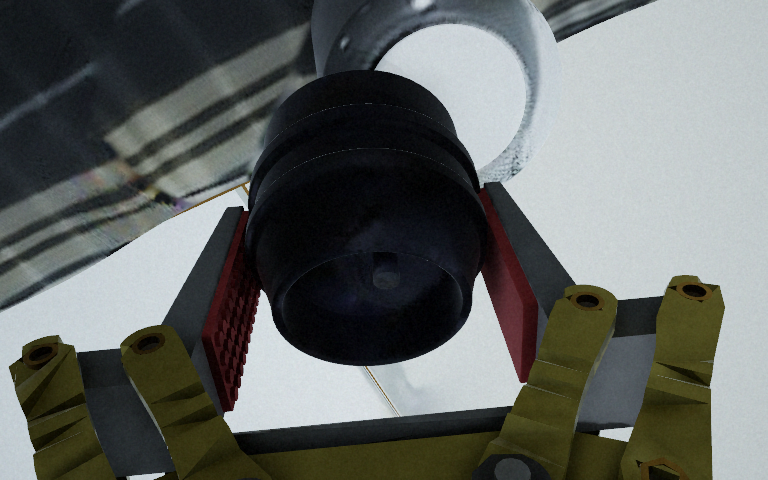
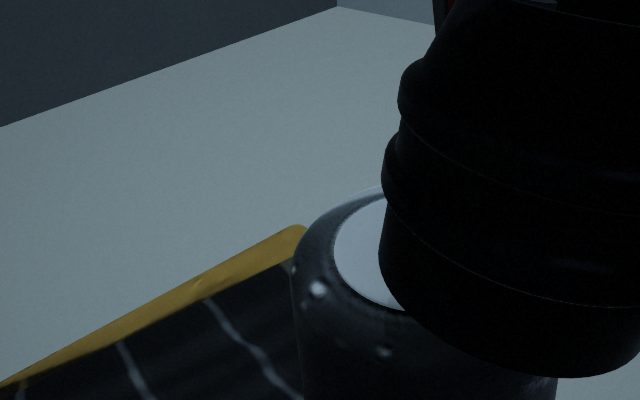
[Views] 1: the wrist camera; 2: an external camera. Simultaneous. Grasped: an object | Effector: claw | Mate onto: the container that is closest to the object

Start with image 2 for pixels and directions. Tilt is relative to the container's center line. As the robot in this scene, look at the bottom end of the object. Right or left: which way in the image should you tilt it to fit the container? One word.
right

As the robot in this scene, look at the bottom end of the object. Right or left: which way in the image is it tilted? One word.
left

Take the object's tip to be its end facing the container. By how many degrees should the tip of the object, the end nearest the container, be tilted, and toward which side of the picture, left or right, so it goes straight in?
12° to the right

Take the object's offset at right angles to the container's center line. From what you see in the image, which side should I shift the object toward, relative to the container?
The left

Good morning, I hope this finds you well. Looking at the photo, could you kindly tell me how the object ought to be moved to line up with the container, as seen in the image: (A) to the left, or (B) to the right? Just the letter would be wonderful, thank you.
A

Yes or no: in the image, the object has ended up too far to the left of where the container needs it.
No

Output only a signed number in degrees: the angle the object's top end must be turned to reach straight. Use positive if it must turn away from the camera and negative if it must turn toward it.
-6

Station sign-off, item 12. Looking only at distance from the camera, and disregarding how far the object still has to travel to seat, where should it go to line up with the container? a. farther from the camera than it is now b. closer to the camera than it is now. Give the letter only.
a
